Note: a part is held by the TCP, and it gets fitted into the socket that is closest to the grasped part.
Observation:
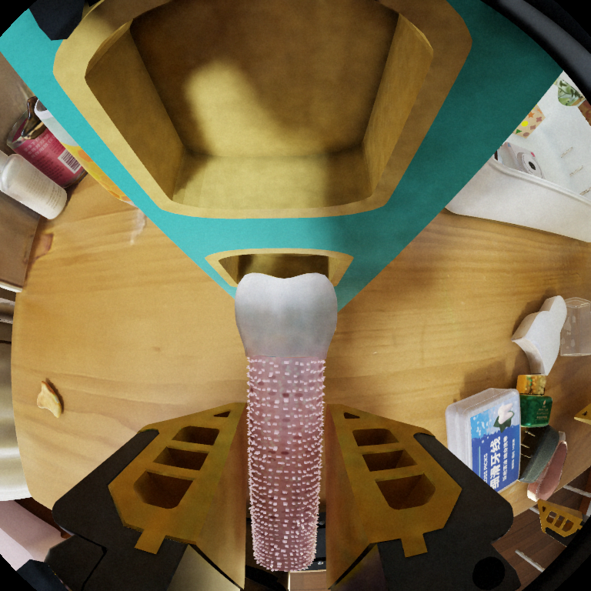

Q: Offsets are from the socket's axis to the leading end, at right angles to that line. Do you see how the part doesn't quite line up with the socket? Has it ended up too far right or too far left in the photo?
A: It's ended up too far right.

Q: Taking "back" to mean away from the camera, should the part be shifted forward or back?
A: forward

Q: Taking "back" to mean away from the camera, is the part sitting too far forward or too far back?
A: too far back

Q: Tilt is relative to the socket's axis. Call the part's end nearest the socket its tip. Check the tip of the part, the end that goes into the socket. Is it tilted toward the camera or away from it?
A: Toward the camera

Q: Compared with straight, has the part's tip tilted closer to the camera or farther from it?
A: Closer to the camera.

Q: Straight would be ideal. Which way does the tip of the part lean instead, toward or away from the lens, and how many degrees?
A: Toward the lens, 5°
